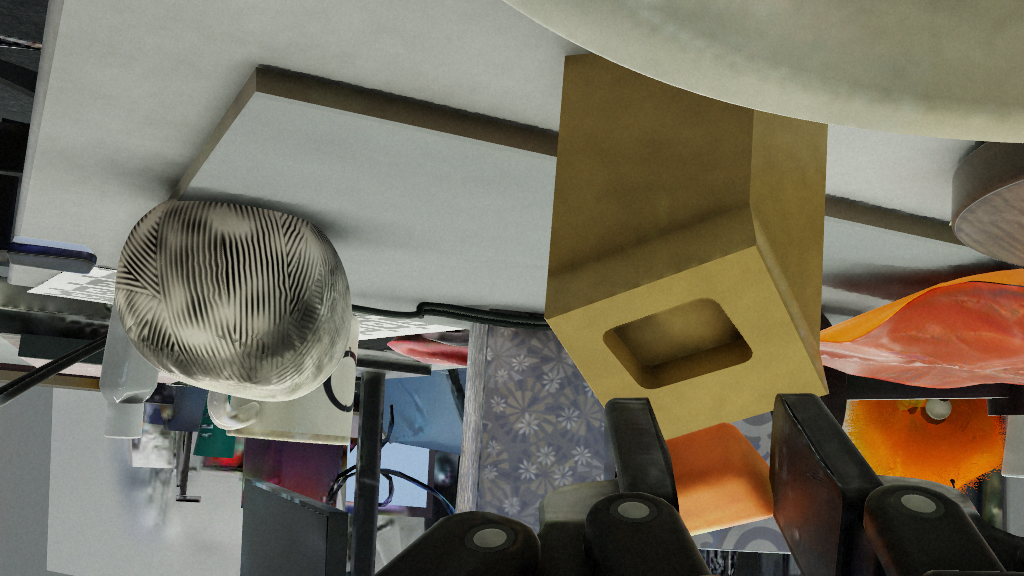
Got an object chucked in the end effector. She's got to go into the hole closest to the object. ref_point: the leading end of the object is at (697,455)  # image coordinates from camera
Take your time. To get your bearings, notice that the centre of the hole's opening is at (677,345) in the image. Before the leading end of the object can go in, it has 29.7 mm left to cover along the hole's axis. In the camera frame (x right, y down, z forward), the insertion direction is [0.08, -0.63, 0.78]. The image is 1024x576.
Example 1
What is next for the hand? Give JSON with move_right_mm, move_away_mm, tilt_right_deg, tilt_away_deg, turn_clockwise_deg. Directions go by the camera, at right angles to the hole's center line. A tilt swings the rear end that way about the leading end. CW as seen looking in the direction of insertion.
{"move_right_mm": -2.2, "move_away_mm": 0.0, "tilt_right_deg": -1, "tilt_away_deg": -3, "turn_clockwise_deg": 0}
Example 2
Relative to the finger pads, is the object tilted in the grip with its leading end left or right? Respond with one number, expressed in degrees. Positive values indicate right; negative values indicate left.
+4
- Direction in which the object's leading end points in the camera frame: [0.06, -0.67, 0.74]
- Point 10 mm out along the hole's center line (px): (679,380)
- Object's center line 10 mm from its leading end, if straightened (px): (701,499)
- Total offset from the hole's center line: 2.2 mm
